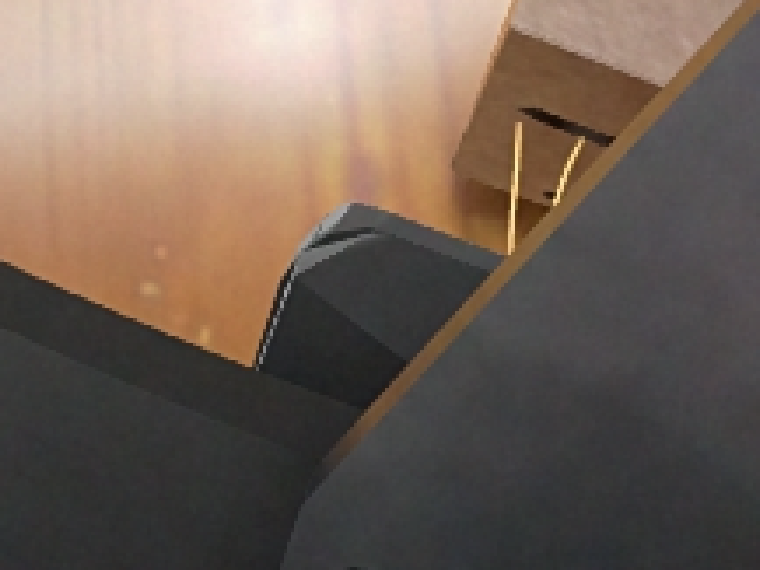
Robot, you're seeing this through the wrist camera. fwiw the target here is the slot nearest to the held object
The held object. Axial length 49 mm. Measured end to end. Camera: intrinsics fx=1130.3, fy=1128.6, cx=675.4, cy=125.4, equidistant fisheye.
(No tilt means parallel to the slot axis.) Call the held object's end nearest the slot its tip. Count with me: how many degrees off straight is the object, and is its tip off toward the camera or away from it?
6 degrees, away from the camera.
